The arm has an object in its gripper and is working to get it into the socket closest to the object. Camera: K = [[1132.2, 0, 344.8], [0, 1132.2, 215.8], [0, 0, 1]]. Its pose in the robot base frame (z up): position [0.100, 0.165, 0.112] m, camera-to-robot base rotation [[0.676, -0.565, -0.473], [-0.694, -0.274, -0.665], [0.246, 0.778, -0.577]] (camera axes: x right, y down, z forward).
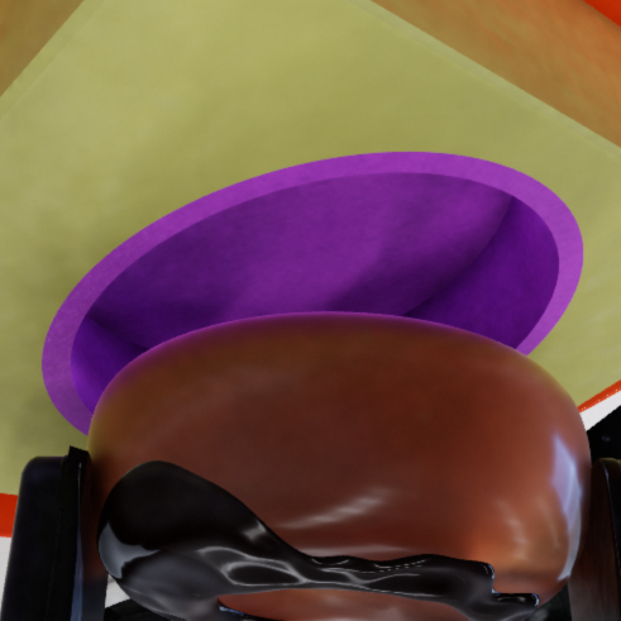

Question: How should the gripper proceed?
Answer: Swing the object's rear end 16° to the right and 5° nearer to the camera, pivoting on its leading end. Shift the object 0.0027 m nearer to the camera. Then slide it straight in.
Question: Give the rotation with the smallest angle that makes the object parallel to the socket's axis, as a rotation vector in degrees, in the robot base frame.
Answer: [6, 16, 0]
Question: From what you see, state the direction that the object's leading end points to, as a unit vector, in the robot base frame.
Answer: [0.27, -0.11, -0.96]
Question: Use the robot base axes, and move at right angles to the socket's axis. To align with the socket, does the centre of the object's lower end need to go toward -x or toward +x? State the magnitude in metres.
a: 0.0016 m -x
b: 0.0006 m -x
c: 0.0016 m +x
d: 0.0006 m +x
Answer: c
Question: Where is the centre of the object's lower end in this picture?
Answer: (340, 393)
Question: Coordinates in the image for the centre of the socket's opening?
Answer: (324, 337)
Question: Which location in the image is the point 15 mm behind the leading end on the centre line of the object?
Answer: (337, 510)
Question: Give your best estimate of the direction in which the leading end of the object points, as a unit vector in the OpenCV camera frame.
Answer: [0.02, -0.87, 0.50]
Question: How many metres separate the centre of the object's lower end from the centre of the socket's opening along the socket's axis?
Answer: 0.0071 m
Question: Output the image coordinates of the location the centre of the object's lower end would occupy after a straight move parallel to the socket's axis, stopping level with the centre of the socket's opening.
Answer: (327, 346)
